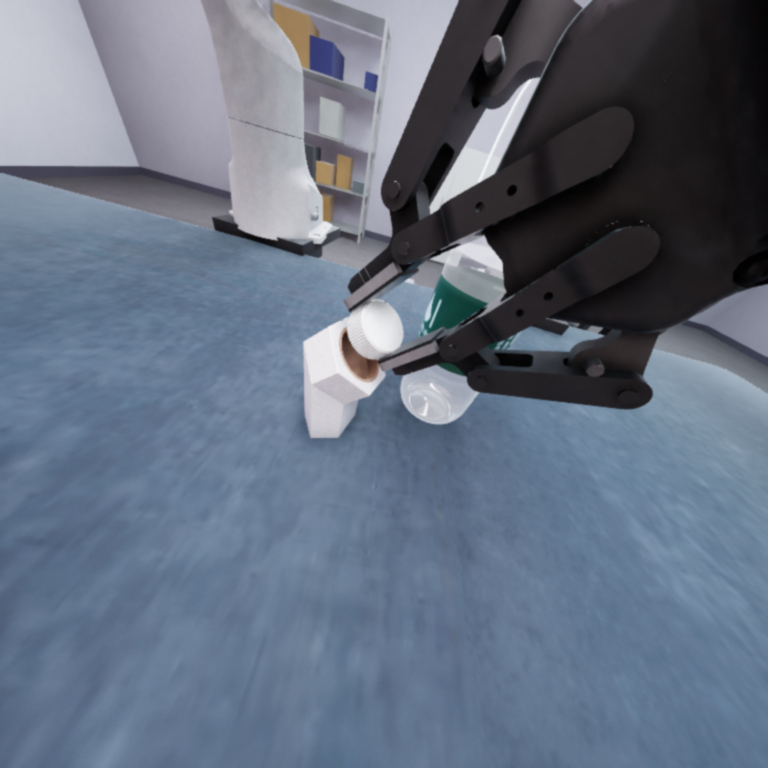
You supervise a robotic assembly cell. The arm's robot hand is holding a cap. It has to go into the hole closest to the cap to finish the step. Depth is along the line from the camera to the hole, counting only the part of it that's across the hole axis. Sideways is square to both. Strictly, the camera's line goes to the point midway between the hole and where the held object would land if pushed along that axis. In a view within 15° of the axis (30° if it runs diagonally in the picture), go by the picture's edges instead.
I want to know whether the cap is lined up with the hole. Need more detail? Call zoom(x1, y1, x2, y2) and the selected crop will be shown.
zoom(290, 290, 410, 410)
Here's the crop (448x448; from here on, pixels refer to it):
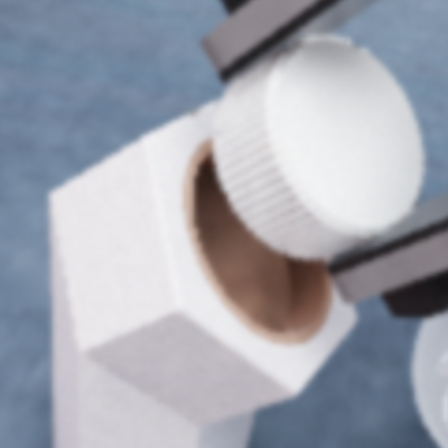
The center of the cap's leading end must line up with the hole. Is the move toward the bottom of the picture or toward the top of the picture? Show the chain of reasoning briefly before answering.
Leading end at (296, 163), hole at (264, 239)
Gap along the axis ≈ 11.8 mm
Pushed straight in, it lands at (241, 191)
Its miss has a component of 53.1 px toward the top of the picture
Scale that way ≈ 6.15 px/mm
Offset = 53.1 / 6.15 = 8.6 mm
So: Down
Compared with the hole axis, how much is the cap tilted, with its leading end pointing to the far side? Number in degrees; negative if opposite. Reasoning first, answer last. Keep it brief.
If it were straight, the cap would be seen about 59° from end-on
It's seen about 43° from end-on
Its rear end leans 59 - 43 = 16° to the near side, so its leading end points to the far side
So: 16
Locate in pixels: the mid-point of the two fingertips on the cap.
(334, 144)
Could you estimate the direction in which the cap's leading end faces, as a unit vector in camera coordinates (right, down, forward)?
[-0.65, 0.15, 0.74]
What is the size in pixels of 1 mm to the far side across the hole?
3.4
